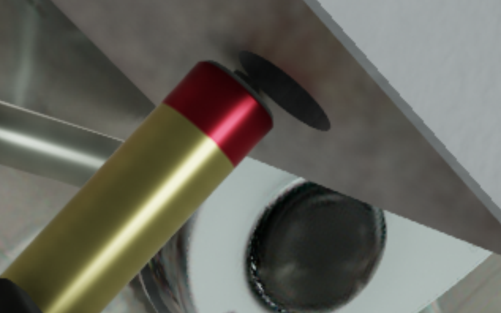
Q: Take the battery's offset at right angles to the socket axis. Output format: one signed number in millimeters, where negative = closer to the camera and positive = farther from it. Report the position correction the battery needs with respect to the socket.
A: -4
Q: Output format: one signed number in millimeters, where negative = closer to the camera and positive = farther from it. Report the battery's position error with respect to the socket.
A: 4
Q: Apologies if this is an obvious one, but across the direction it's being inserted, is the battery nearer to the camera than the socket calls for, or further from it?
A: further
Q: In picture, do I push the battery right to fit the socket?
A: Yes
